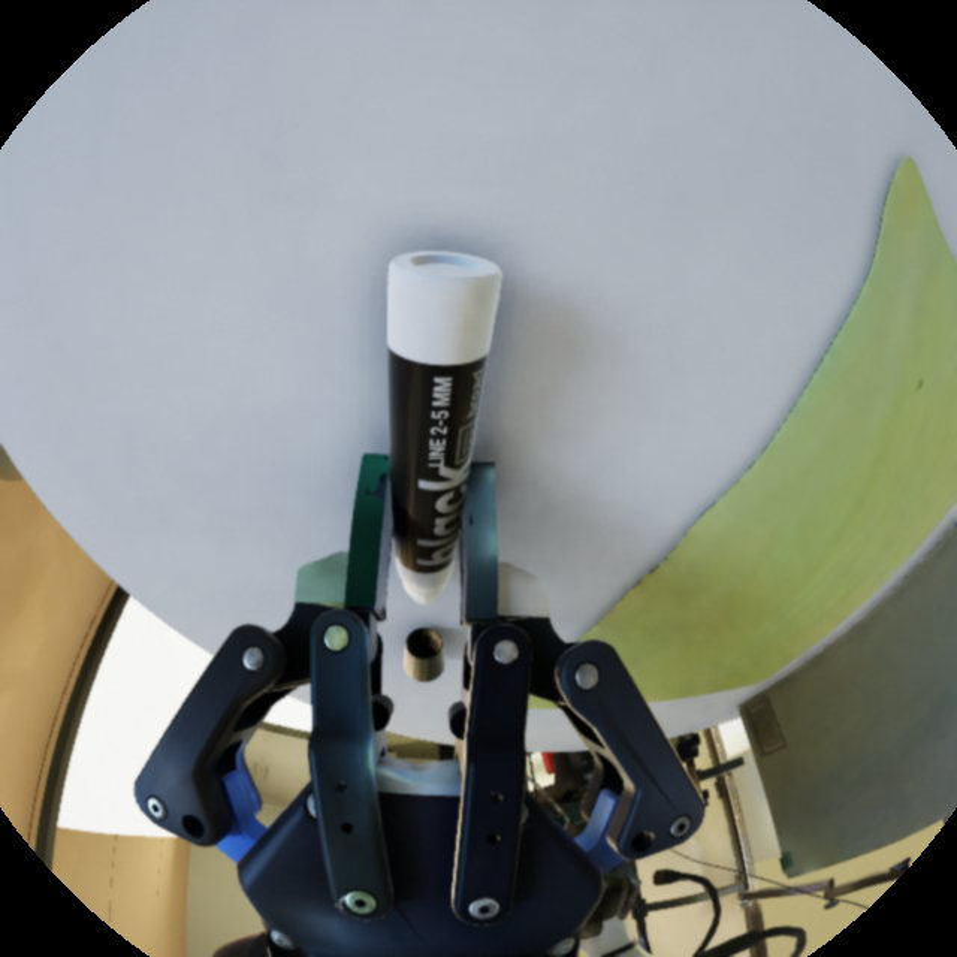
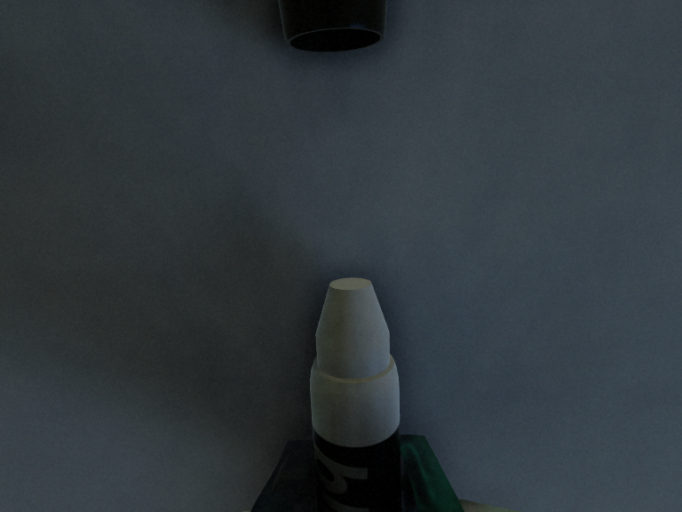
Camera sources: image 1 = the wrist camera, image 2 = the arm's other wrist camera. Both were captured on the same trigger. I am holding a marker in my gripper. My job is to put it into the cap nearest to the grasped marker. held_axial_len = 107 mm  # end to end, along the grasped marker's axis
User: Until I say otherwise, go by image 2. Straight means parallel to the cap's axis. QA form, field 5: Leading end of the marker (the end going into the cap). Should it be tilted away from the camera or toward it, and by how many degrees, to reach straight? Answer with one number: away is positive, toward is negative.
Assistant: -5°
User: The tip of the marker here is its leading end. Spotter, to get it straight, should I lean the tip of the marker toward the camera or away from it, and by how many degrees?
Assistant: Toward the camera, 5°
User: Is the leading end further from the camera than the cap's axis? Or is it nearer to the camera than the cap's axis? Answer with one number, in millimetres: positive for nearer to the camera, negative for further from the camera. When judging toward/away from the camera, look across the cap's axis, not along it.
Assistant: 2.3
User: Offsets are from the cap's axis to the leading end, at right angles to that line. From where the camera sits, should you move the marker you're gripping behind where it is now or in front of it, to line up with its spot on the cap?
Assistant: Behind
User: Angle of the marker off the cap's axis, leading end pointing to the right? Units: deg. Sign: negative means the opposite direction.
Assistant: 1
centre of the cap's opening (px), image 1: (424, 643)
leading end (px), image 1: (423, 594)
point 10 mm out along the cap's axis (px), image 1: (424, 632)
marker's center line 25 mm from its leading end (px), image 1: (424, 554)
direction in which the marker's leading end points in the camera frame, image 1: [-0.13, 0.71, 0.69]
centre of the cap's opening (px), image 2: (335, 41)
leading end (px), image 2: (350, 283)
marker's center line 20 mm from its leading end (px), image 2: (354, 378)
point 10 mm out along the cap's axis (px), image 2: (339, 107)
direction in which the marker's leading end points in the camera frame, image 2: [-0.04, -0.98, -0.21]
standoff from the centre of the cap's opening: 41.4 mm
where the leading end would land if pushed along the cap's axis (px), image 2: (336, 37)
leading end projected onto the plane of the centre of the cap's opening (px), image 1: (423, 647)
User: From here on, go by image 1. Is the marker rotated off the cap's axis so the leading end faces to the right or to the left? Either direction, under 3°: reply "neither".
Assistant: neither
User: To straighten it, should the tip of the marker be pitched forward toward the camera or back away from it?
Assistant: The tip should be pitched forward toward the camera.
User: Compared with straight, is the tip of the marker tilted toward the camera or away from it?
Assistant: The tip is tilted 5° away from the camera.
